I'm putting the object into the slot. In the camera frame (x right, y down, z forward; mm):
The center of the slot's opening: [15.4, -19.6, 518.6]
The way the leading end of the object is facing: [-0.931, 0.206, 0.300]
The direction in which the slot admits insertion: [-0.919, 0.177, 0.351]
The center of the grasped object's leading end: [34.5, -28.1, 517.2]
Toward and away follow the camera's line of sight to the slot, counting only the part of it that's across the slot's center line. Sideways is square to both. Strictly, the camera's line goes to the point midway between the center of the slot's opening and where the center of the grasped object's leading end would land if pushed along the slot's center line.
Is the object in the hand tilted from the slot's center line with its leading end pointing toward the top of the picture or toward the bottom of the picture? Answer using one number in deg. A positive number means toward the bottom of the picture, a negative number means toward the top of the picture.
1.3

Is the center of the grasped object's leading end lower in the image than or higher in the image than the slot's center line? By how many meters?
0.0045 m higher

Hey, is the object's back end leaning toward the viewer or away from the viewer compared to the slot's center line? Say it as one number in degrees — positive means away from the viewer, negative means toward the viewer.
3.1

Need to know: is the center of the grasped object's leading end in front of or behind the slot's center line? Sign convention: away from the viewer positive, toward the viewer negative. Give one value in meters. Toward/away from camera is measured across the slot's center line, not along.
0.0060
